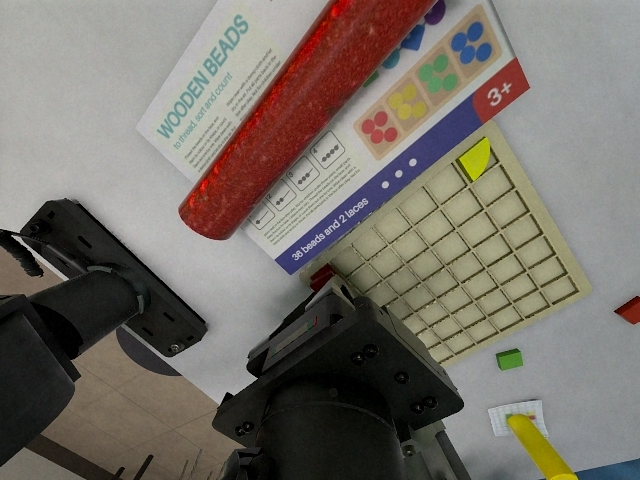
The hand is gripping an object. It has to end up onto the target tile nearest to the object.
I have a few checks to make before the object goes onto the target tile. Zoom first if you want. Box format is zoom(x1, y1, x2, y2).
zoom(270, 230, 370, 330)
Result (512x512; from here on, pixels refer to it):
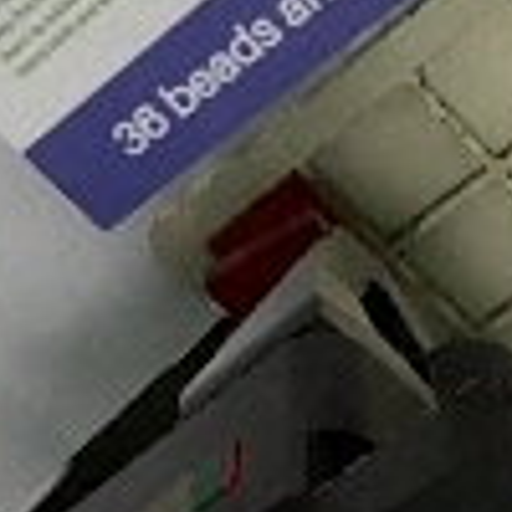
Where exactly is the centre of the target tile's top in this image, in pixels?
(291, 253)
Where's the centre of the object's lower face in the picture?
(296, 284)
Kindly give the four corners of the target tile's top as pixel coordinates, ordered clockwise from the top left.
(205, 250), (293, 175), (378, 256), (289, 326)
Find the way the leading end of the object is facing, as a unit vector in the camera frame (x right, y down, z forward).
[0.04, -0.36, 0.93]
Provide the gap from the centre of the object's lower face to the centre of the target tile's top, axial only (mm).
17.5
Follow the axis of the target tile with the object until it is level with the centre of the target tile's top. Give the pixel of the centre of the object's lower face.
(296, 236)
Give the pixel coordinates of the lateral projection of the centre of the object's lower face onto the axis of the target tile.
(291, 302)
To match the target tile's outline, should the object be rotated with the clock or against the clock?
against
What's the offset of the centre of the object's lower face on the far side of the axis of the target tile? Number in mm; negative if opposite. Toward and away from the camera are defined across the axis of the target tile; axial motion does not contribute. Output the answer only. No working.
-4.0
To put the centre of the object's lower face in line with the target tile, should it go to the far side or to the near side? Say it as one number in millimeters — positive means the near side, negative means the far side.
-4.0
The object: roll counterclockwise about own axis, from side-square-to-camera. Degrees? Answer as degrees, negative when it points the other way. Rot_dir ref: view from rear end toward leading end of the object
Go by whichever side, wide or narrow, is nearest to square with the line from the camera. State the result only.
35.2
